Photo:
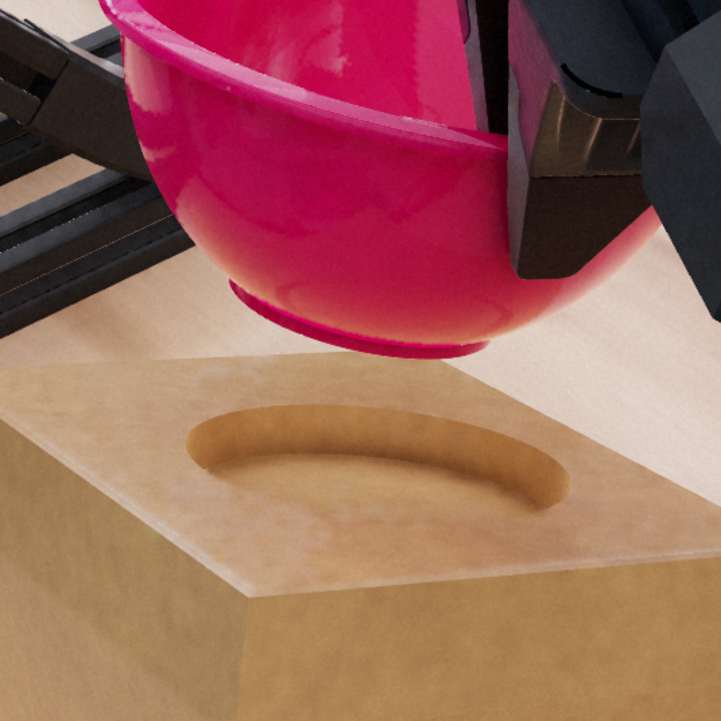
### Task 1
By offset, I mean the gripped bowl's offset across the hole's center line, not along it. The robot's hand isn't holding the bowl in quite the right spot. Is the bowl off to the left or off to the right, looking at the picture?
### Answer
It's off to the left.
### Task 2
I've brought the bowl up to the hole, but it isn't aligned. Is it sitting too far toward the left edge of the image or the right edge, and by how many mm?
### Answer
The left edge, 6 mm
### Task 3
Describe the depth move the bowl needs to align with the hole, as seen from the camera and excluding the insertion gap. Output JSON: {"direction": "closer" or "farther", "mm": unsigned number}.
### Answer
{"direction": "closer", "mm": 8}
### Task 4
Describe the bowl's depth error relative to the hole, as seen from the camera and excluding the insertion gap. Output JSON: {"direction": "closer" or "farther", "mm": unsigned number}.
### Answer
{"direction": "farther", "mm": 8}
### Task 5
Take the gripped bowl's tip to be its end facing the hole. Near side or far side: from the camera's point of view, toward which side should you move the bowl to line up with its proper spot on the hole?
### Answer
Near side
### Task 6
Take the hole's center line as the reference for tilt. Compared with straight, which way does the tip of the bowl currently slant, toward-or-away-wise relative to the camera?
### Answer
Away from the camera
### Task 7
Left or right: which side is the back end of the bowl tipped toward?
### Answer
Right
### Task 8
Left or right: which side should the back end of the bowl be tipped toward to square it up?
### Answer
Left
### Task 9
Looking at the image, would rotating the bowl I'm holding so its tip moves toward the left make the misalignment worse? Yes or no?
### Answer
Yes
